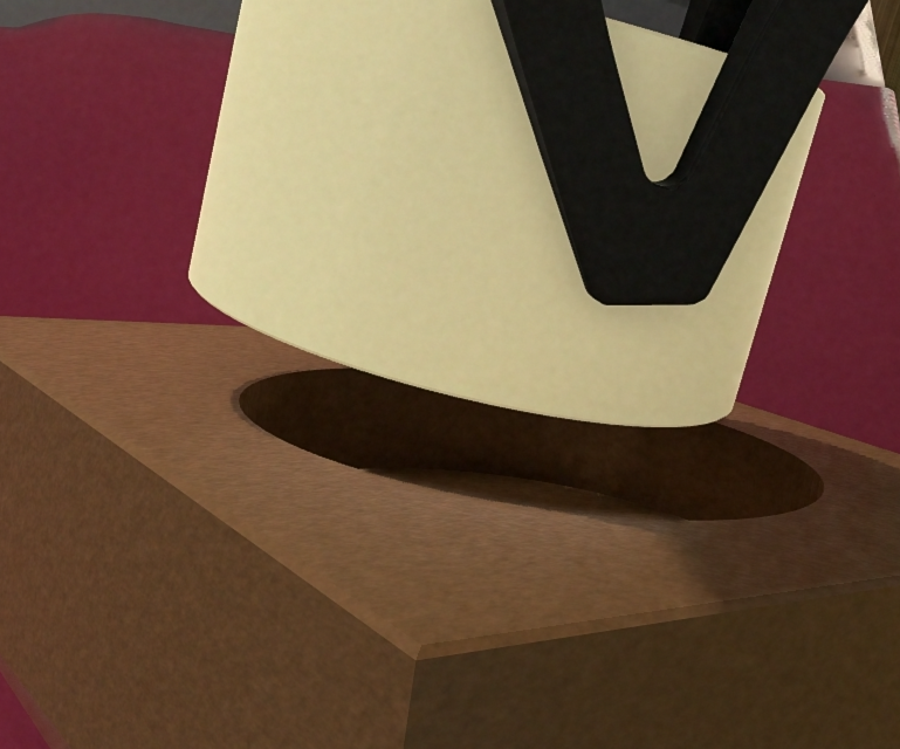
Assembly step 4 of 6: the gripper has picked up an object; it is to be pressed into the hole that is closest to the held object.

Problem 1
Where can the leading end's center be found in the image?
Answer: (466, 333)
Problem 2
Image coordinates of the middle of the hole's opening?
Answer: (533, 430)
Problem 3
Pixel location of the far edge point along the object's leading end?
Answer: (480, 292)
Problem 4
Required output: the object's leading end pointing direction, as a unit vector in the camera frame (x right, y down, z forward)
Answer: [-0.25, 0.95, 0.21]
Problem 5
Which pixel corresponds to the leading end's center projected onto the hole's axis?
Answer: (546, 347)
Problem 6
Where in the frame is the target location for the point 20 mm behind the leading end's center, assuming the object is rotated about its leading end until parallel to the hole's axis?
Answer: (484, 204)
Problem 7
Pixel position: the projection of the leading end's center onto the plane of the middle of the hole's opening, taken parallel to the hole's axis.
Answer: (454, 414)
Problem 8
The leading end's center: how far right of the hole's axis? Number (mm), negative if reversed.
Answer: -12.5
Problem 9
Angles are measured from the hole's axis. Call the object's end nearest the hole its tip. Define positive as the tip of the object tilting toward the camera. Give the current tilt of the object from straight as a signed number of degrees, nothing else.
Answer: -3
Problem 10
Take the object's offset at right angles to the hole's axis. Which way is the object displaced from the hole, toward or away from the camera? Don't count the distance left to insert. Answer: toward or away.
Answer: away
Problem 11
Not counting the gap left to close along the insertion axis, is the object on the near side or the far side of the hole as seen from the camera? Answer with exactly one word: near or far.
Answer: far
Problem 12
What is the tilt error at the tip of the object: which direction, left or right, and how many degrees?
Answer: Left, 6°
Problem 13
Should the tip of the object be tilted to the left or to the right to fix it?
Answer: The tip should be tilted to the right.
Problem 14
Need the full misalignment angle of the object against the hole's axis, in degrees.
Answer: 6
